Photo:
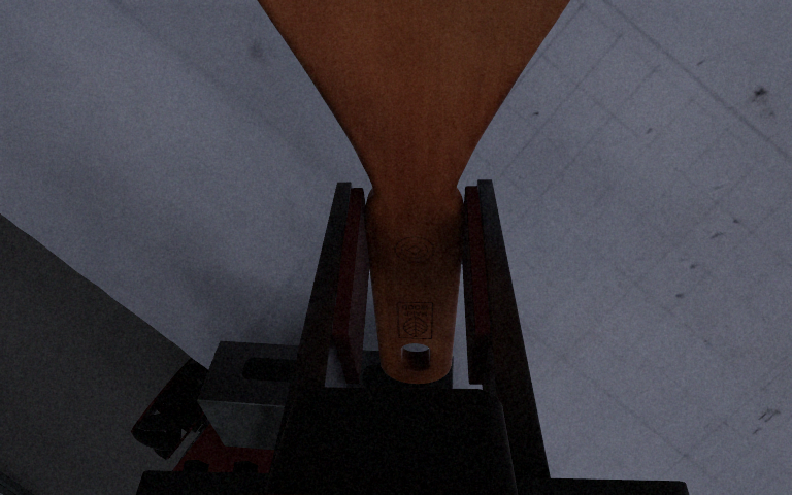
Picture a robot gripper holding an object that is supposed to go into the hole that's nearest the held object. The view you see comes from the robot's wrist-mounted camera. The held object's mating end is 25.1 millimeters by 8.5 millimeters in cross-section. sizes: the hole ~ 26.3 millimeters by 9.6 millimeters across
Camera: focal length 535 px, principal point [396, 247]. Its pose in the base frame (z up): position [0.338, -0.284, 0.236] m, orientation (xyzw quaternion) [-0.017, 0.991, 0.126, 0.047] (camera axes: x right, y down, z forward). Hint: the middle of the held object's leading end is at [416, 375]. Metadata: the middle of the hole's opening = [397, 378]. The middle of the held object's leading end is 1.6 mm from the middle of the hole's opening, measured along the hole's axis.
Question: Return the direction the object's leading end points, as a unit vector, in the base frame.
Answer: [0.01, 0.82, -0.58]

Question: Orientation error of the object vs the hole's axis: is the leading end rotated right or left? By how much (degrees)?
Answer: 0°

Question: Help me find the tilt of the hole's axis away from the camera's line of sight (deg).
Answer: 30°

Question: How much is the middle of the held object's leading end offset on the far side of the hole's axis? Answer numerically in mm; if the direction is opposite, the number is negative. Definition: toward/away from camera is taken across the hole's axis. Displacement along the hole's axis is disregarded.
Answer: -0.3

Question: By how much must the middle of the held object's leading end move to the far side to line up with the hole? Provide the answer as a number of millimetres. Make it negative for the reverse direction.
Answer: 0.3

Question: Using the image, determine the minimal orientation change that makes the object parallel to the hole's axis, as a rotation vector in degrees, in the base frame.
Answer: [4, 0, 0]

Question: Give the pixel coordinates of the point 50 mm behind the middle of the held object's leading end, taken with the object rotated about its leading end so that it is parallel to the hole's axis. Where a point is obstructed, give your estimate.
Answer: [415, 290]

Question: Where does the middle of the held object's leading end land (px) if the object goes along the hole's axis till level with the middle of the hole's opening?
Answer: [416, 378]

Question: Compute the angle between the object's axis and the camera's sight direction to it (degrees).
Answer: 27°

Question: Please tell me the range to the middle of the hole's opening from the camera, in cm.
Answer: 20.6 cm

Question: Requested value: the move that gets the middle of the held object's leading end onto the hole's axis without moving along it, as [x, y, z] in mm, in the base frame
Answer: [6.9, 0.2, 0.4]

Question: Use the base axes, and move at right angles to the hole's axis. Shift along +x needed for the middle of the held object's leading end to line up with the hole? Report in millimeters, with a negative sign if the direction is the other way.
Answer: 6.9

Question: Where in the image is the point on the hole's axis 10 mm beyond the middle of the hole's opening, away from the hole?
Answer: [396, 363]

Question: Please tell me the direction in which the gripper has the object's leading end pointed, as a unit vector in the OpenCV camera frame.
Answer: [0.03, 0.65, 0.76]

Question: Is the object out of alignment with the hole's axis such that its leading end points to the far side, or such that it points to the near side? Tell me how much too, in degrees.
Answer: far side, 4°

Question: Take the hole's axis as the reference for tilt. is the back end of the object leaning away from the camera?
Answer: no

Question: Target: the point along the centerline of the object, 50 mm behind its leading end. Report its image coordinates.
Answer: [415, 299]
